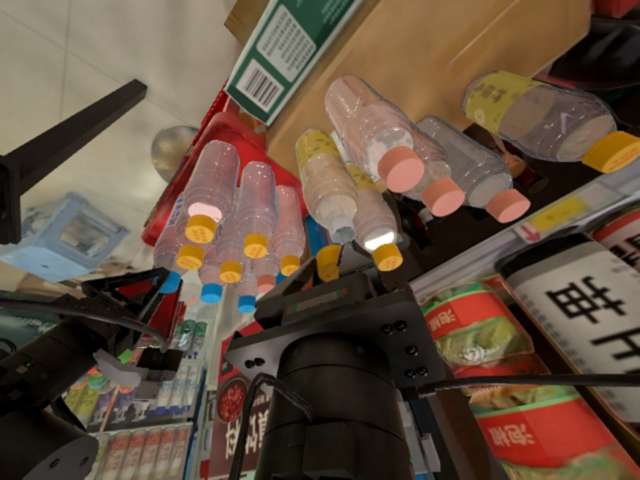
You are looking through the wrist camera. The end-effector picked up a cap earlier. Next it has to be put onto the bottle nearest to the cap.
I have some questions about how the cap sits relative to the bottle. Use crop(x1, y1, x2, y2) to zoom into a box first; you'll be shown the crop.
crop(290, 200, 390, 300)
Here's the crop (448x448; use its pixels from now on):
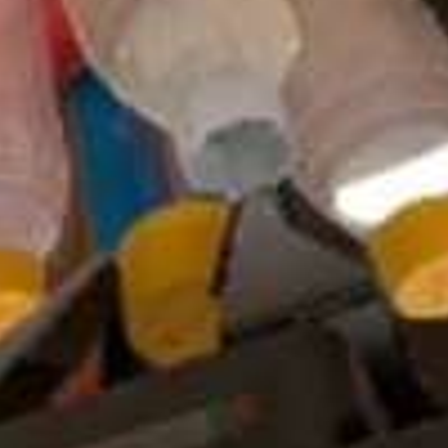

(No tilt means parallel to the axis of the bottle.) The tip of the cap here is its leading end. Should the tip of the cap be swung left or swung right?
It should be swung left.

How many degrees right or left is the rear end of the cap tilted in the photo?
4.9° left.

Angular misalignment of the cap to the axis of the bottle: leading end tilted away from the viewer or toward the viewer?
Away

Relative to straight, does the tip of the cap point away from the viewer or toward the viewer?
away
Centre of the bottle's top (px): (239, 160)
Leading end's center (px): (195, 254)
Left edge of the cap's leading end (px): (120, 270)
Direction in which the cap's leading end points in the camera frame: [-0.06, -0.70, 0.71]
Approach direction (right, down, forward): [-0.16, -0.73, 0.66]
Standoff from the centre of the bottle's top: 20.0 mm
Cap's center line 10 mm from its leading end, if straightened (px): (205, 293)
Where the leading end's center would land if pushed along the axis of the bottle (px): (176, 181)
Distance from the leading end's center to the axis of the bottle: 14.4 mm
